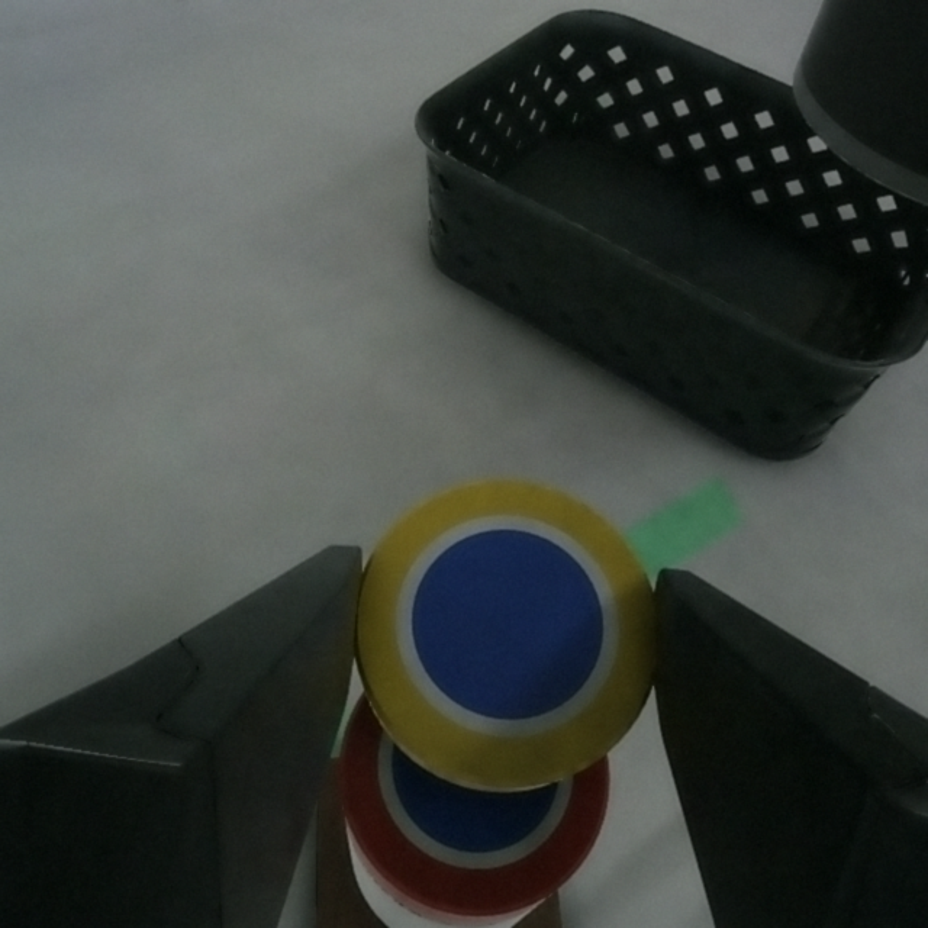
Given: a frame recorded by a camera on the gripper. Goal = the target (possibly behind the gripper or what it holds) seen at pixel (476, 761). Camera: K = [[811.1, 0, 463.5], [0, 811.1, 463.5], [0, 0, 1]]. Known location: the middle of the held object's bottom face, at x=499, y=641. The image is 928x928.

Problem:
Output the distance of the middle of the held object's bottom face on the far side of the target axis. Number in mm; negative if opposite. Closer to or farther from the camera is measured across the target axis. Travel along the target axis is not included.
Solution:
13
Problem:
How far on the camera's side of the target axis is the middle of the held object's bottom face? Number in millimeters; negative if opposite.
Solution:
-13
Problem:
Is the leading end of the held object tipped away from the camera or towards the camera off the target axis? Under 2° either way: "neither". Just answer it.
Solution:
Away
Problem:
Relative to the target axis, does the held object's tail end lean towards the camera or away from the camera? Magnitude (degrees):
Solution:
11° towards
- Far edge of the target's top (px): x=514, y=639
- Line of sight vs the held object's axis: 13°
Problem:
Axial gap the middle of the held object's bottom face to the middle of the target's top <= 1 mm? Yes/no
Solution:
No
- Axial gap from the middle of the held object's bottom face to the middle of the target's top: 13 mm
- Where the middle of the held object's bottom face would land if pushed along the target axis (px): x=489, y=674
